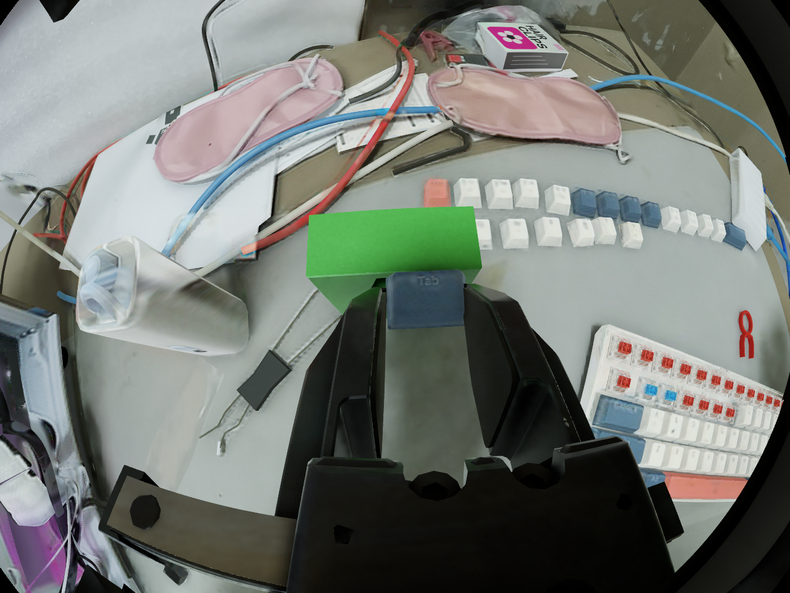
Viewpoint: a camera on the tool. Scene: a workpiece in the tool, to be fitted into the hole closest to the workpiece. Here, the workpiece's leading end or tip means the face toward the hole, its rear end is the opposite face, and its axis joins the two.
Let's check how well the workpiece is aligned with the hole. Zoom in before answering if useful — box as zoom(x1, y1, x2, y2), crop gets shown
zoom(360, 170, 590, 400)
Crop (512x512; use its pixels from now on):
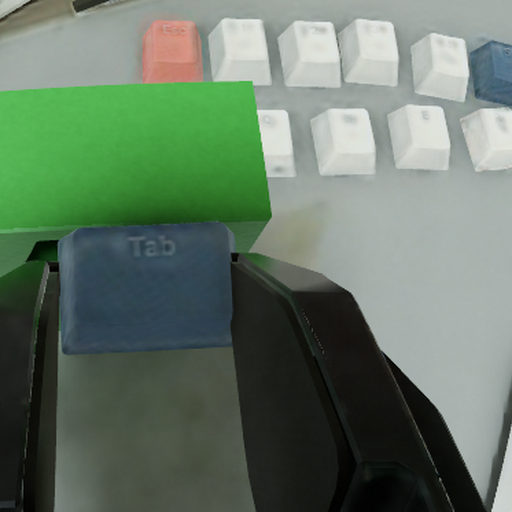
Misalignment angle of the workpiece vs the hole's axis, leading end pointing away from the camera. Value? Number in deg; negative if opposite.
-3.6
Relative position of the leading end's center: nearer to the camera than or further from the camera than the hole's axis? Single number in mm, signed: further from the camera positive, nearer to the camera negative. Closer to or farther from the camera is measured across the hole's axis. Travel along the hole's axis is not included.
-13
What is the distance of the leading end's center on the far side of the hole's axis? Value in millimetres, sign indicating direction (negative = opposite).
-13
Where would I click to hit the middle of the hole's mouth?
[113, 248]
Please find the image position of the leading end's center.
[148, 227]
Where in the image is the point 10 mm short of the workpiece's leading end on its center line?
[152, 292]
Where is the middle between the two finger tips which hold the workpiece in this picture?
[150, 270]
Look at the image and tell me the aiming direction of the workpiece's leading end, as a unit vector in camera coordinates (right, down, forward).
[-0.04, -0.98, 0.19]
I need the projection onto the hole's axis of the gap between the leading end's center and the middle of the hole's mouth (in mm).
1
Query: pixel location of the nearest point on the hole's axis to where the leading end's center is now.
[113, 254]
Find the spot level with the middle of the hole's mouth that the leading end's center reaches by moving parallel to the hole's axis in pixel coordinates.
[147, 220]
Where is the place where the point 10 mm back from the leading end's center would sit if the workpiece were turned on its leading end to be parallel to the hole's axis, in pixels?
[152, 291]
